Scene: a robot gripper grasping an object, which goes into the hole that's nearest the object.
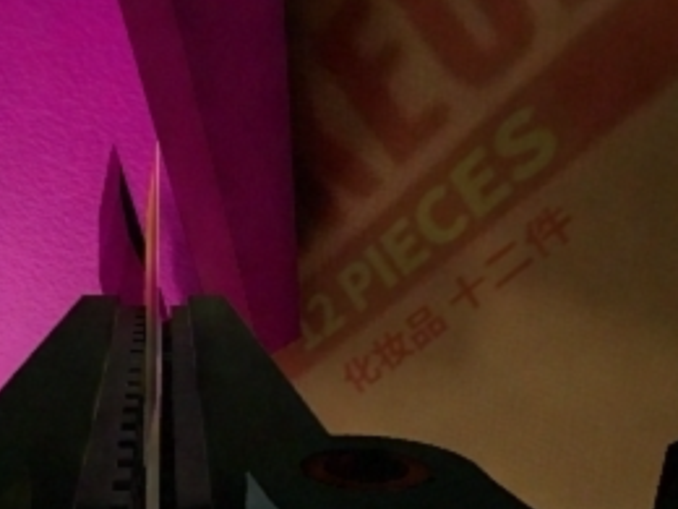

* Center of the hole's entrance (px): (139, 321)
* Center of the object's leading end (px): (183, 307)
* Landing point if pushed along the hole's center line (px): (185, 291)

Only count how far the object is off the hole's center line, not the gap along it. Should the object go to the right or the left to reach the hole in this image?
The left

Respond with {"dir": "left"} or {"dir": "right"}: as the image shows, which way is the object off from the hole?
{"dir": "right"}

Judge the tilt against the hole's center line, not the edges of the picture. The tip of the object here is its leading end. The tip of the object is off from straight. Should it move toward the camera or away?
away

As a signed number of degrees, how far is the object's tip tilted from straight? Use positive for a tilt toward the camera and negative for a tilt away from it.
+5°

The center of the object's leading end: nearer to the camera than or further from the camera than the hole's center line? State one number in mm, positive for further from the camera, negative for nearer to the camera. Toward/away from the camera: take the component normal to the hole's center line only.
-6.4

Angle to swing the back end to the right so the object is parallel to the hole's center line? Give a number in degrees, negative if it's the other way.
-5

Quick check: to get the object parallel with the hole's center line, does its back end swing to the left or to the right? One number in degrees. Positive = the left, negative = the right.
+5
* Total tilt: 7°
